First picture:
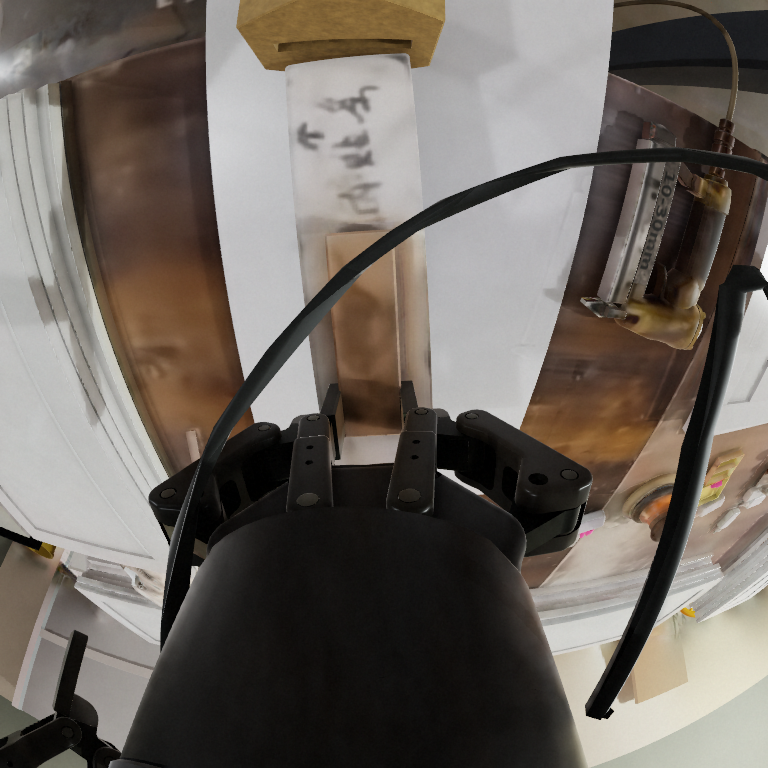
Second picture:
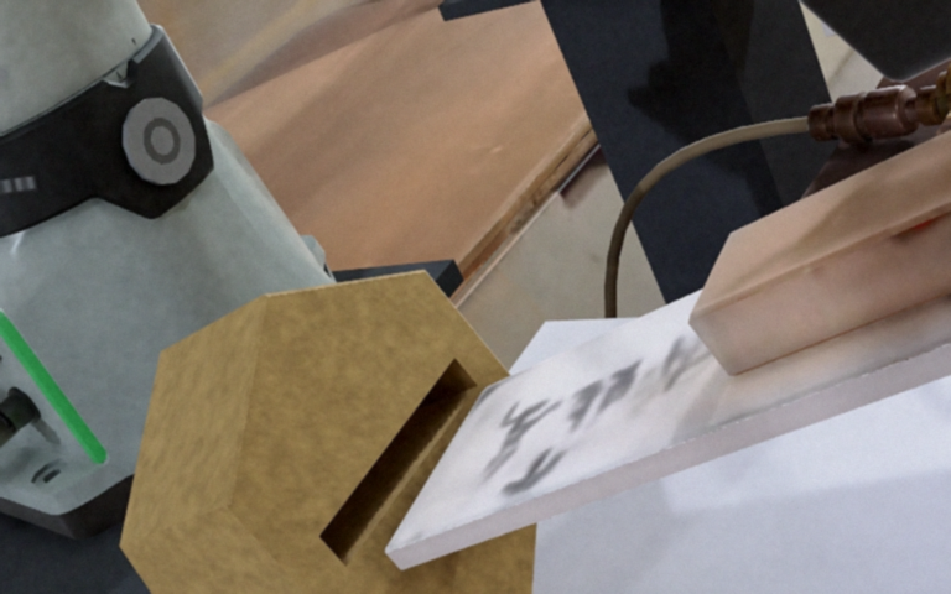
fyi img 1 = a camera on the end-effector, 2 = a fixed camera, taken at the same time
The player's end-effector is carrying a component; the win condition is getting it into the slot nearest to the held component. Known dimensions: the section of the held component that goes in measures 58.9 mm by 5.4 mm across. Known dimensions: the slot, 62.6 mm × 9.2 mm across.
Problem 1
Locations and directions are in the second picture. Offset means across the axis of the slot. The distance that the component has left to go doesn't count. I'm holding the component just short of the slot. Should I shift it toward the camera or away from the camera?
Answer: I should shift it toward the camera.
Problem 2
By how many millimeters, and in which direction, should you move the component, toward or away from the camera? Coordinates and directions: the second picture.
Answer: 5.3 mm toward the camera
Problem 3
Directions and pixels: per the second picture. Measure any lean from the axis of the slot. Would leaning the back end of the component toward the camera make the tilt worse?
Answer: No
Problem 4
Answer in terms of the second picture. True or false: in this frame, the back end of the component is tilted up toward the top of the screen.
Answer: True
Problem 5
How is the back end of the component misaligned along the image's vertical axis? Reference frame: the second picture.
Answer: Tilted up
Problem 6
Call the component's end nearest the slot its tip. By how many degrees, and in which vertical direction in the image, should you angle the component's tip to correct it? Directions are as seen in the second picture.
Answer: 2.1° up
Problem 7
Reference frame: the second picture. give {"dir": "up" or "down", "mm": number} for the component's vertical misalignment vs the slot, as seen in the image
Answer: {"dir": "down", "mm": 6.9}
